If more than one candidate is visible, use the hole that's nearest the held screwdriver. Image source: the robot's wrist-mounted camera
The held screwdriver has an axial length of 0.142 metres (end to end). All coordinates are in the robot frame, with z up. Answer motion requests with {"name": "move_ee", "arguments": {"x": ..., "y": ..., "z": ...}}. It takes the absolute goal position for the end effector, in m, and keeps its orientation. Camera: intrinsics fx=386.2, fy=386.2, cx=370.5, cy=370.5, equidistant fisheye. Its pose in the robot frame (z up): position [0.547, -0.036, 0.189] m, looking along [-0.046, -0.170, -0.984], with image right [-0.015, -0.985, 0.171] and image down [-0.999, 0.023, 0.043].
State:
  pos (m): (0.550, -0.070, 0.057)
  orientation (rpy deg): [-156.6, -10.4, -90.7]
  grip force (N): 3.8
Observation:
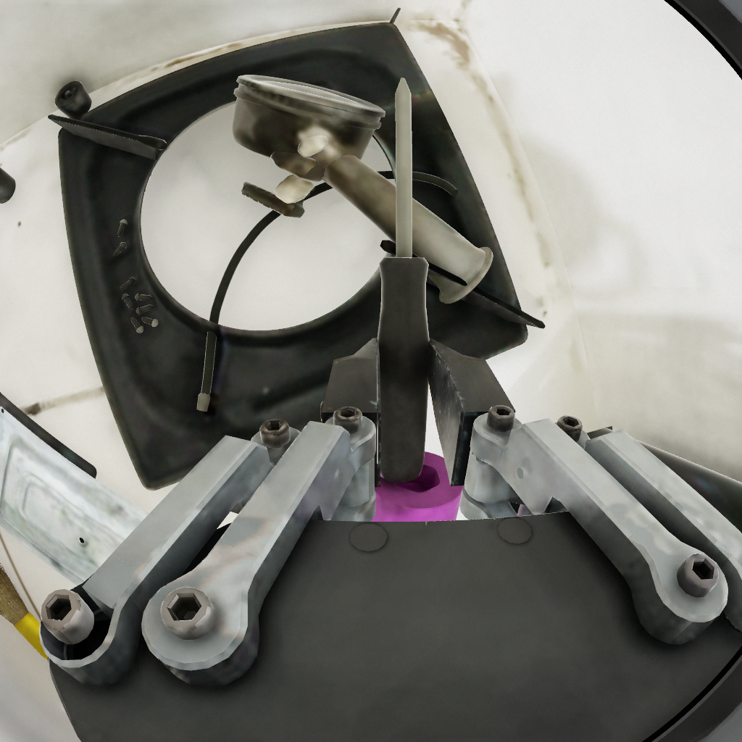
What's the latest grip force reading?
3.8 N

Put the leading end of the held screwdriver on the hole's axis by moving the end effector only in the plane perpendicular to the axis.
{"name": "move_ee", "arguments": {"x": 0.550, "y": -0.077, "z": 0.058}}
